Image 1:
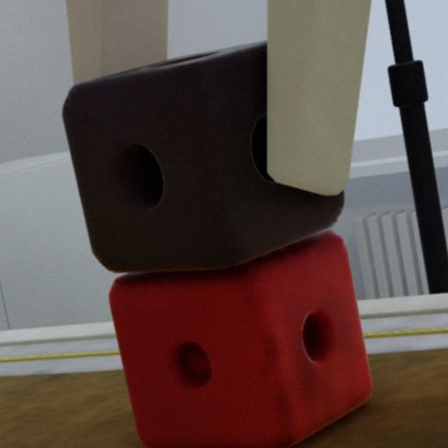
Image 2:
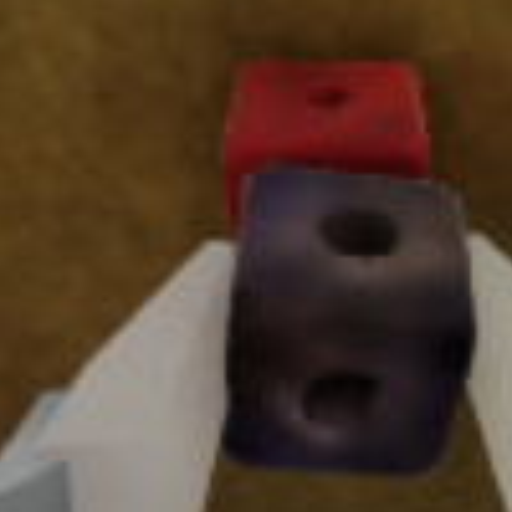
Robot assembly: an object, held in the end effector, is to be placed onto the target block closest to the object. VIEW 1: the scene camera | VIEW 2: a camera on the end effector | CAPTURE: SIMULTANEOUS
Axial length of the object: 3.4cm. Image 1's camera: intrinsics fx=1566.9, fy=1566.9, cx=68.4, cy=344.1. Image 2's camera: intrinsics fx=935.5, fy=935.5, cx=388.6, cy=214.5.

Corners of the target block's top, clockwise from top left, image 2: [224, 148], [426, 146], [418, 303], [238, 307]
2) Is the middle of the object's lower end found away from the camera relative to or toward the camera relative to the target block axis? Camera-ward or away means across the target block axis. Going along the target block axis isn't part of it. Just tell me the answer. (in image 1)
Toward
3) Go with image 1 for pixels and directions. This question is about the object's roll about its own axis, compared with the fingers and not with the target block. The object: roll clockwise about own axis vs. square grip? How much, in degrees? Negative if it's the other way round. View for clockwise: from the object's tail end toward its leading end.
+9
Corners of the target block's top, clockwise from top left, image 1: [104, 277], [204, 240], [344, 226], [249, 264]
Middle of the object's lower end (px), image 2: [340, 251]
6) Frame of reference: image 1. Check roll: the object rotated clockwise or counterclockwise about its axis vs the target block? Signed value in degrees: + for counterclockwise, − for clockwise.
-8
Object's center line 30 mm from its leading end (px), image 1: [188, 84]
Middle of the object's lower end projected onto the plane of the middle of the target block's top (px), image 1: [223, 255]
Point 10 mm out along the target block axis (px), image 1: [215, 197]
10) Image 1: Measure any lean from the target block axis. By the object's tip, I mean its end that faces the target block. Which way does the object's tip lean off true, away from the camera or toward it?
Away
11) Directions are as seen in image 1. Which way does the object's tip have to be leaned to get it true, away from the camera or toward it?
Toward
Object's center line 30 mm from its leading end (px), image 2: [344, 380]
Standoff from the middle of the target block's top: 1.0 mm
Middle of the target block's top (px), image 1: [224, 251]
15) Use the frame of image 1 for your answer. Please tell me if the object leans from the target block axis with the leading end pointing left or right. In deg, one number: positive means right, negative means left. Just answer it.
+1
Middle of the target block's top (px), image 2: [327, 231]
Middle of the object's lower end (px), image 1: [222, 249]
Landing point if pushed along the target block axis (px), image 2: [340, 248]
